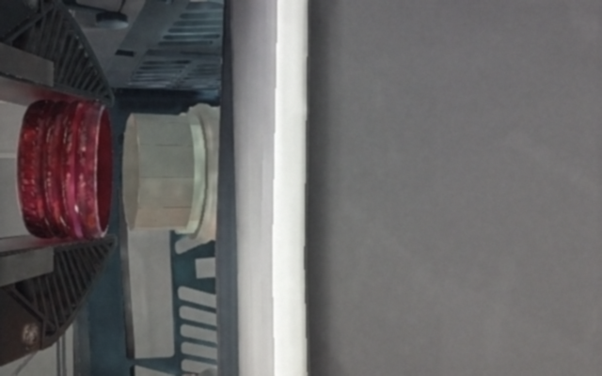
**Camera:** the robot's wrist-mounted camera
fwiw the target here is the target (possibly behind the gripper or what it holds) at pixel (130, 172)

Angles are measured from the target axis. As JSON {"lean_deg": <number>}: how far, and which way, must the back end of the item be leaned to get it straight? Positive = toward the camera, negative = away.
{"lean_deg": 13}
